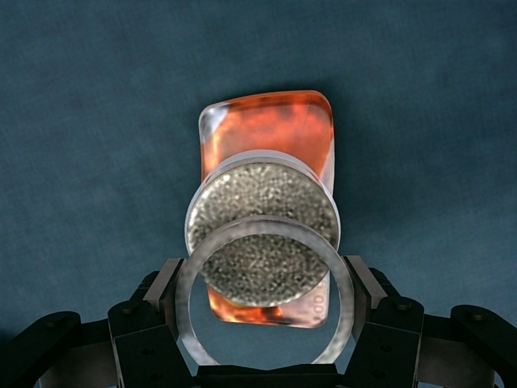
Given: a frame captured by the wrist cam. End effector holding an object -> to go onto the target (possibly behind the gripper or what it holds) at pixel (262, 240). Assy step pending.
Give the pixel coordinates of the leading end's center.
(264,299)
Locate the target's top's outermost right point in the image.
(339,238)
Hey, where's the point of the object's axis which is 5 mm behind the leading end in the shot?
(264,305)
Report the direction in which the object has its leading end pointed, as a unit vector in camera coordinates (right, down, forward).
[0.00, -0.12, 0.99]
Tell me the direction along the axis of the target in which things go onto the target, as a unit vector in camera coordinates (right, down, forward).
[0.00, -0.24, 0.97]
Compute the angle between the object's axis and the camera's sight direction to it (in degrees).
22
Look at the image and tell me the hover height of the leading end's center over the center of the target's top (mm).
5
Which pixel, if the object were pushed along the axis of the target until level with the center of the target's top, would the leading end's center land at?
(264,292)
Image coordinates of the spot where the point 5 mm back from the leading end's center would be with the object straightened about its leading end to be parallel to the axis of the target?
(264,306)
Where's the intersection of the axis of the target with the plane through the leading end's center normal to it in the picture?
(262,245)
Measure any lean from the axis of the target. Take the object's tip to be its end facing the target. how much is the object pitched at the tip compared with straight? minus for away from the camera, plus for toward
-7°
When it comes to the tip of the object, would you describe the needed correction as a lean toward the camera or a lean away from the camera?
Toward
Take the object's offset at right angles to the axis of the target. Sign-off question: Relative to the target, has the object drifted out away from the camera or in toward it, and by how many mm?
Out away from the camera, 21 mm
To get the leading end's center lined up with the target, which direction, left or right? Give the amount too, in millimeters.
0 mm
